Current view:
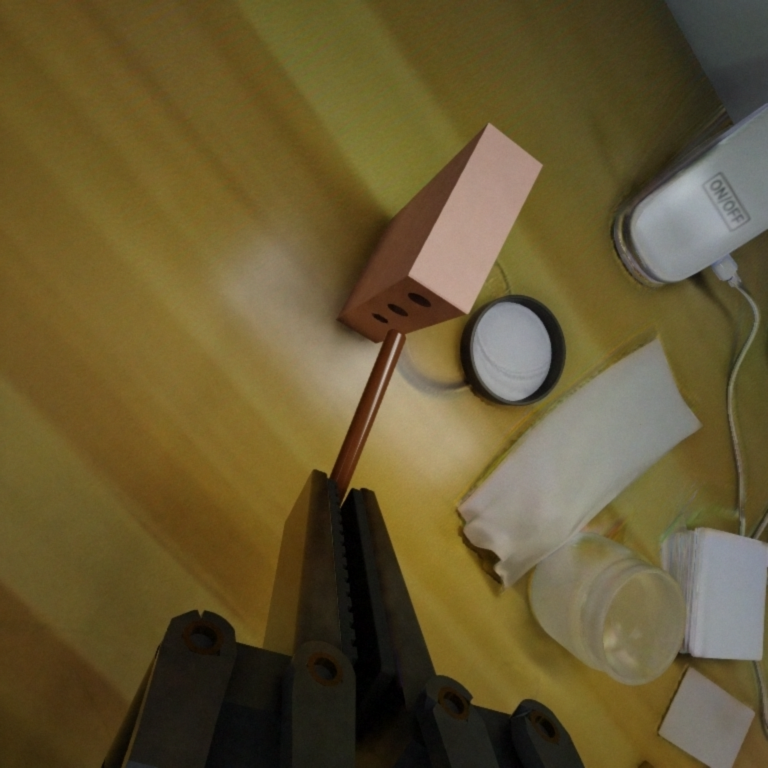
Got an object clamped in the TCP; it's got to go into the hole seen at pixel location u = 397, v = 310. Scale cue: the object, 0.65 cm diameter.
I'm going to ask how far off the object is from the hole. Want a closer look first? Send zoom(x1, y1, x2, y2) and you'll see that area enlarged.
zoom(340, 270, 470, 400)
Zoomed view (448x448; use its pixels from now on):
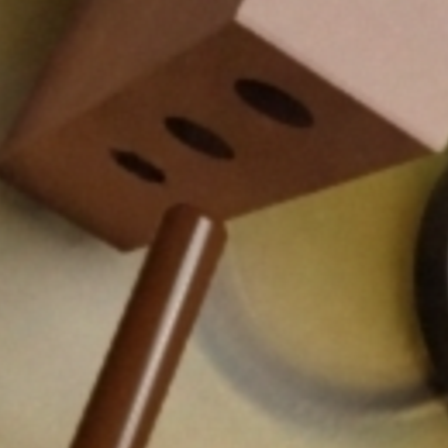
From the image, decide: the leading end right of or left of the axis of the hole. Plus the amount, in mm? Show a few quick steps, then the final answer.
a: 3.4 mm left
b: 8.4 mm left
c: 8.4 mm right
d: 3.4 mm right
Leading end at (199, 215), hole at (199, 138)
Gap along the axis ≈ 8.4 mm
Pushed straight in, it lands at (239, 138)
Its miss has a component of 35.8 px right
Scale that way ≈ 10.6 px/mm
Offset = 35.8 / 10.6 = 3.4 mm
Answer: d
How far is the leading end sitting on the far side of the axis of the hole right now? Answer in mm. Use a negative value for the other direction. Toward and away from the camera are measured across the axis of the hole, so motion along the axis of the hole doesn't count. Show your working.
Leading end at (199, 215), hole at (199, 138)
Gap along the axis ≈ 8.4 mm
Pushed straight in, it lands at (239, 138)
Its miss has a component of 19.3 px toward the camera
Scale that way ≈ 3.31 px/mm
Offset = 19.3 / 3.31 = 5.8 mm
Answer: -5.8
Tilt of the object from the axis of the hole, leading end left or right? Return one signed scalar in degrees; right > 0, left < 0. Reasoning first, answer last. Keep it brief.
Leading end at (199, 215)
10 mm back along its center line: (160, 314)
If it were straight, that would be at (150, 309)
The difference has a component of 11.3 px right
At about 10.98 px/mm, that's 11.3 / 10.98 = 1.0 mm
Its back end leans asin(1.0 / 10) = 6° that way, so its leading end points left
Answer: -6
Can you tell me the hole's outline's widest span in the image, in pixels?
81 px
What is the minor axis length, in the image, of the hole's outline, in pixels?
25 px
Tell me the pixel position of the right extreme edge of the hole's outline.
(234, 157)
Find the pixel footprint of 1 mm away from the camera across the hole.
3.2
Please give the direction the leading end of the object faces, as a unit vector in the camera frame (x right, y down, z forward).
[0.36, -0.92, 0.16]
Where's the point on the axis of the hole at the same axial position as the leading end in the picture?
(159, 213)
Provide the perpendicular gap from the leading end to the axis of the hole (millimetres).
6.7 mm
